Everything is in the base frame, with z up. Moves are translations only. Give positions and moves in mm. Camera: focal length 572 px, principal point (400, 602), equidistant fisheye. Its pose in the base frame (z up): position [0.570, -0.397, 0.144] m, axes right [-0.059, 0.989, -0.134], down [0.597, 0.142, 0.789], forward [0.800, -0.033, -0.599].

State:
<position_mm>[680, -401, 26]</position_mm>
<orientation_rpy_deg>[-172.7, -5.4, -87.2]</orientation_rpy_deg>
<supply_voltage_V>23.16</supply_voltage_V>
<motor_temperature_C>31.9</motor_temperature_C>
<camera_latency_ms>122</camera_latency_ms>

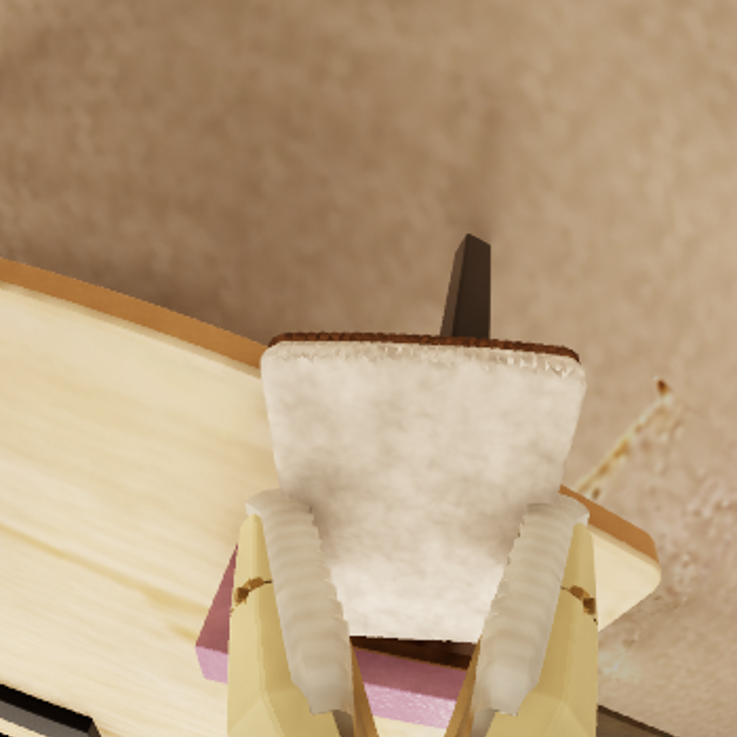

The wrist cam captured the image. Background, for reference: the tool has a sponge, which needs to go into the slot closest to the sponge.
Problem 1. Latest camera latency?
122 ms

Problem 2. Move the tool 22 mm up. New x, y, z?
[680, -401, 48]
